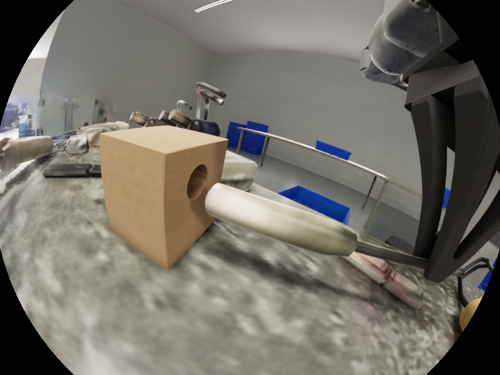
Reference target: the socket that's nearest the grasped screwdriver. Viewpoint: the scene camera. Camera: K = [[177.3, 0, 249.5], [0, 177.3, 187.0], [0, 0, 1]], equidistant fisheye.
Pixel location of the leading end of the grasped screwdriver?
(210, 197)
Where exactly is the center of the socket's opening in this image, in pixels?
(197, 182)
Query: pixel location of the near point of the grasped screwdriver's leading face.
(203, 195)
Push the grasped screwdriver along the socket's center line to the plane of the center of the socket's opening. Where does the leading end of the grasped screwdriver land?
(193, 190)
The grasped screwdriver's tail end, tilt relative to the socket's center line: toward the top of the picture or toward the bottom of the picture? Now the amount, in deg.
0°
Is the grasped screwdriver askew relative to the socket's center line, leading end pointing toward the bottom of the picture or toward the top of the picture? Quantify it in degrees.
0°
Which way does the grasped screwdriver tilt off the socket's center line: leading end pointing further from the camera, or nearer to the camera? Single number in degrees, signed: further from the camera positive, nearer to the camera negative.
4
